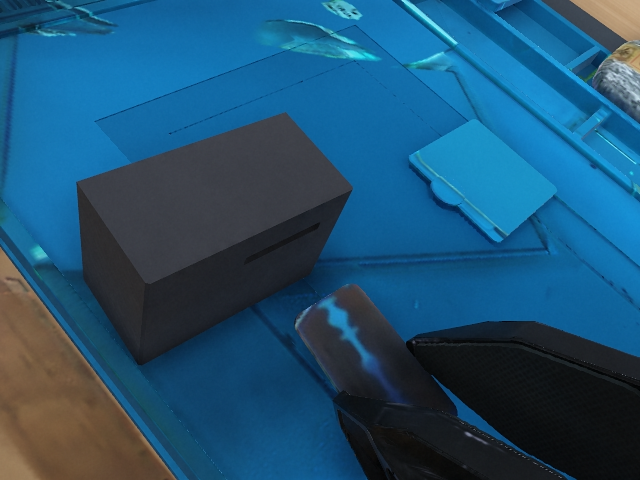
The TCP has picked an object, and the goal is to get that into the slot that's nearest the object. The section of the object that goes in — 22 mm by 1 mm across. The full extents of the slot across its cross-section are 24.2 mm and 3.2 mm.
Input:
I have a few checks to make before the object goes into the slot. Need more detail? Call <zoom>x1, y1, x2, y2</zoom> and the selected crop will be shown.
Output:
<zoom>170, 190, 450, 470</zoom>
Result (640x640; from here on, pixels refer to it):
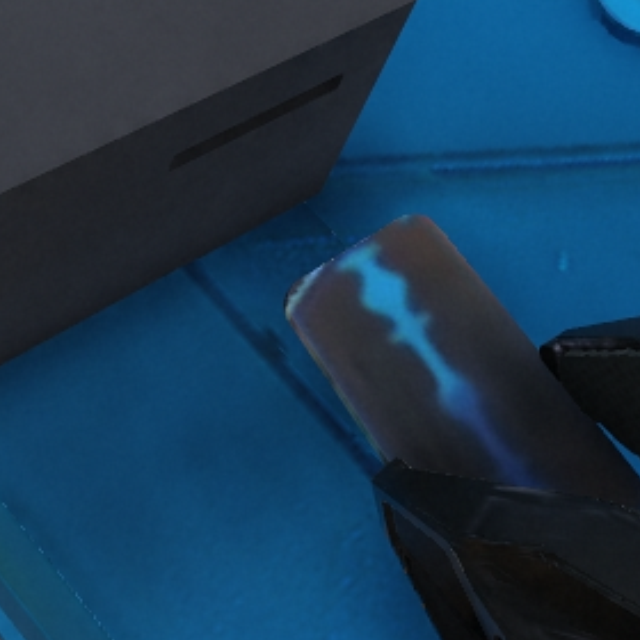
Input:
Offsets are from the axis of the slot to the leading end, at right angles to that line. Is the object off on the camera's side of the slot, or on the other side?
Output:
the camera's side
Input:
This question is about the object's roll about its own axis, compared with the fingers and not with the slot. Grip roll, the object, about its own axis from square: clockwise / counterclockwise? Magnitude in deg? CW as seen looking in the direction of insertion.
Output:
0°
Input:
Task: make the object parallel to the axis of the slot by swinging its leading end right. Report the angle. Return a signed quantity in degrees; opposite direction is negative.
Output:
-3
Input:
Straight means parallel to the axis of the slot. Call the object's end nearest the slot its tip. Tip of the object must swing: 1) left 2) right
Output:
1
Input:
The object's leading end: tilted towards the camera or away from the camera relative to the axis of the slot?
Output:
towards
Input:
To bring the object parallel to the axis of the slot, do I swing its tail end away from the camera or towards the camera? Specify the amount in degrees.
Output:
5° towards
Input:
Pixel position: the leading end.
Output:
(350, 247)
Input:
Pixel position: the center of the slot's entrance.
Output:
(259, 120)
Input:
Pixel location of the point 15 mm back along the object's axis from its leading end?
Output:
(436, 368)
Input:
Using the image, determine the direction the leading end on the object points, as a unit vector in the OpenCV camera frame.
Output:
[-0.58, -0.78, 0.24]
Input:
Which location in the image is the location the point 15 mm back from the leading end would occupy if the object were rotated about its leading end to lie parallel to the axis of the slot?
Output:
(442, 362)
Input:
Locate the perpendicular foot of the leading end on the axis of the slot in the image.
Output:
(364, 249)
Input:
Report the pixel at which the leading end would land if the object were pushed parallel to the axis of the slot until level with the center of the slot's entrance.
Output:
(242, 113)
